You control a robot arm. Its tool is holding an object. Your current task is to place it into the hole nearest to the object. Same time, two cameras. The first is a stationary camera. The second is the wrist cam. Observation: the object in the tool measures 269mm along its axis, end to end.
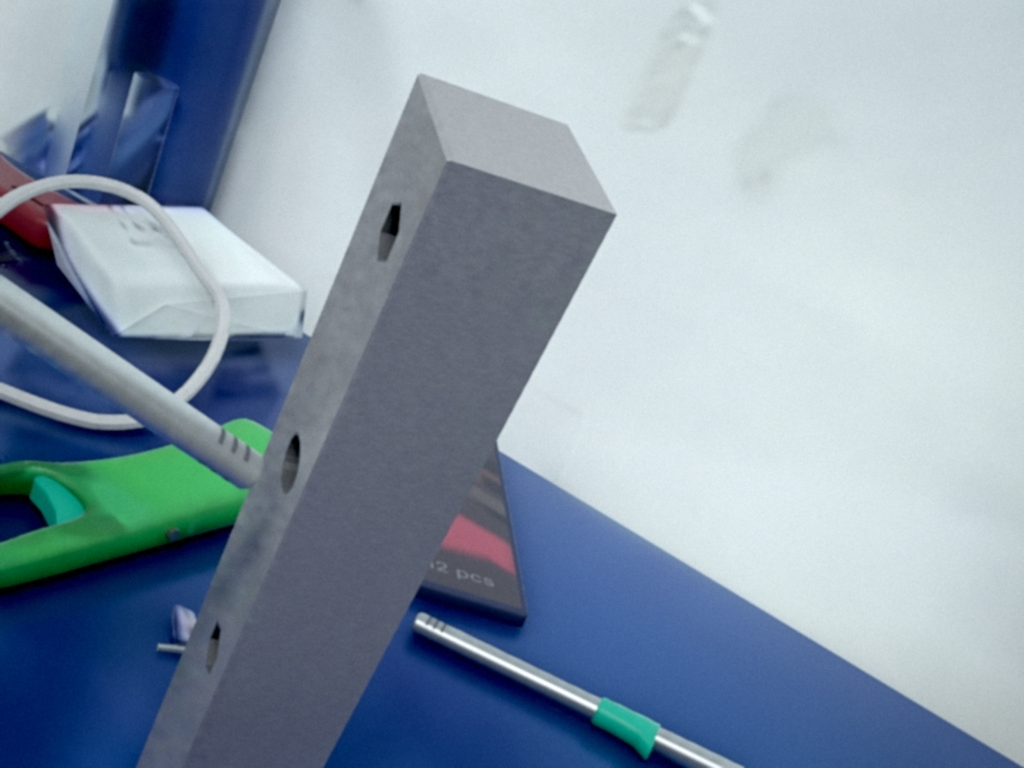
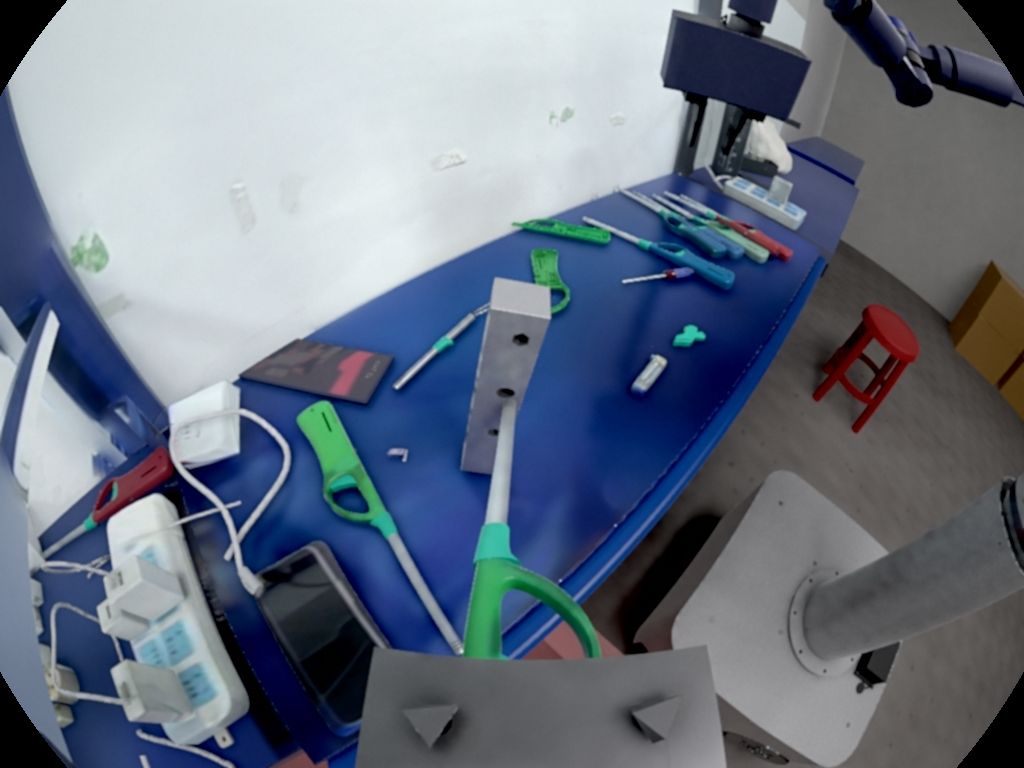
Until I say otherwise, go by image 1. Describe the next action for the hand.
Swing the object's rear end 20 deg down in the image and 13 deg farther from the camera, pivoting on its leading end. Move the object 3 mm up in the image and 2 mm farther from the camera. Then push it straight in.
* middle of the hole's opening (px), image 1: x=291, y=463
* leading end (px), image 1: x=254, y=475
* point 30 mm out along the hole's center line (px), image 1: x=113, y=427
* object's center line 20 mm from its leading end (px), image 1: x=157, y=412
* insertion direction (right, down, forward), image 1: [0.89, 0.22, 0.39]
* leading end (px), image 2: x=509, y=402
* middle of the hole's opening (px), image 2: x=505, y=392
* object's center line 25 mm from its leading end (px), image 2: x=508, y=423
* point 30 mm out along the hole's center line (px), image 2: x=503, y=432
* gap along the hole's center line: 6 mm
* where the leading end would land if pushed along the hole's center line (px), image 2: x=510, y=395
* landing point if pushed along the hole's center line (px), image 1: x=289, y=482
